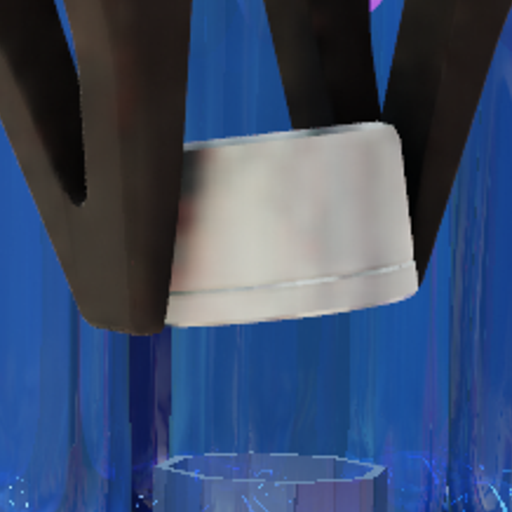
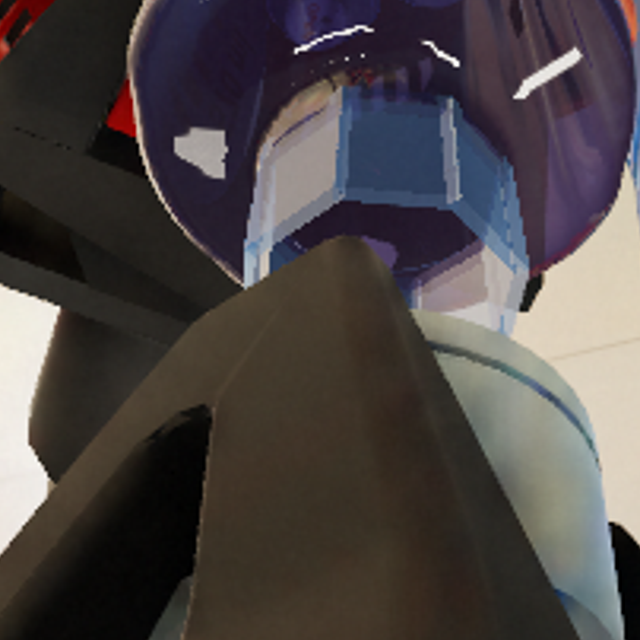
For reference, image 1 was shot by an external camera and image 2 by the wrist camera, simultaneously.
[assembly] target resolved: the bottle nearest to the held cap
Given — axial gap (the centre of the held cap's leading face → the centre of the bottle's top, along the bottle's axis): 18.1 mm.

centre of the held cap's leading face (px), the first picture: [275, 307]
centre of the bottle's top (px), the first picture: [271, 466]
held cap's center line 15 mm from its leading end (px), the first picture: [261, 175]
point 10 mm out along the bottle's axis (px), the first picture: [272, 379]
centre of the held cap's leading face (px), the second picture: [385, 470]
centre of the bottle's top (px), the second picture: [382, 301]
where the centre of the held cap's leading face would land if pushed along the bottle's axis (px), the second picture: [385, 303]
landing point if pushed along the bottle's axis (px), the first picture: [272, 466]
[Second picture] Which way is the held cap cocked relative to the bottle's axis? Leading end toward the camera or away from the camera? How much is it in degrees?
away, 7 degrees
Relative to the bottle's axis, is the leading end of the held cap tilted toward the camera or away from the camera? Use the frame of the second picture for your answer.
away
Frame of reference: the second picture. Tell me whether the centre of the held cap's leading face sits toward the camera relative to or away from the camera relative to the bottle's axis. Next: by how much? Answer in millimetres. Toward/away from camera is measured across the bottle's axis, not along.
0 mm
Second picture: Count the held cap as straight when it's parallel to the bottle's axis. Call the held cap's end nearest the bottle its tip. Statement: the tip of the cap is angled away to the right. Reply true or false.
true
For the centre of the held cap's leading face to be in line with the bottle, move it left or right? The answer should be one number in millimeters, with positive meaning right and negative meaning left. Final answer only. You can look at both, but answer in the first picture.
0
